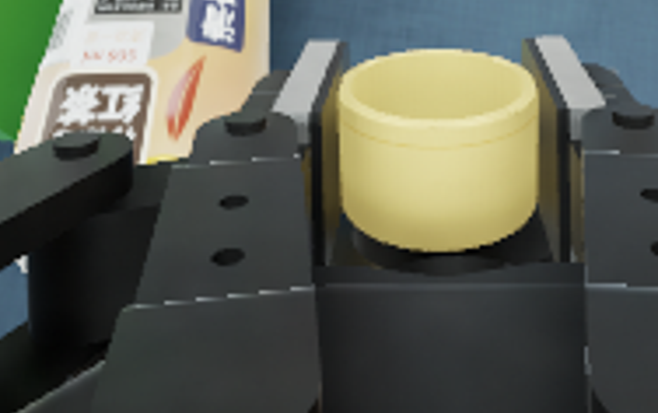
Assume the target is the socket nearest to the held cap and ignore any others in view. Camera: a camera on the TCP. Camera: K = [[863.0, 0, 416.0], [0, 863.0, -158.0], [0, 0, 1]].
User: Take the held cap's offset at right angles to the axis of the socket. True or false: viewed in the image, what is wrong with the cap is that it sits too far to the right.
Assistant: False
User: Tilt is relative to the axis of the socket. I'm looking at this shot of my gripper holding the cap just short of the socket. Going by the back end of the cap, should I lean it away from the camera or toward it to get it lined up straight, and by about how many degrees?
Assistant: Away from the camera, 6°
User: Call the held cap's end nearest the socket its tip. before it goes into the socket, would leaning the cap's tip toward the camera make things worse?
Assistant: no
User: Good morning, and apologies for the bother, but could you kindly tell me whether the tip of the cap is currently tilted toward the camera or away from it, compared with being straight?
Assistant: Away
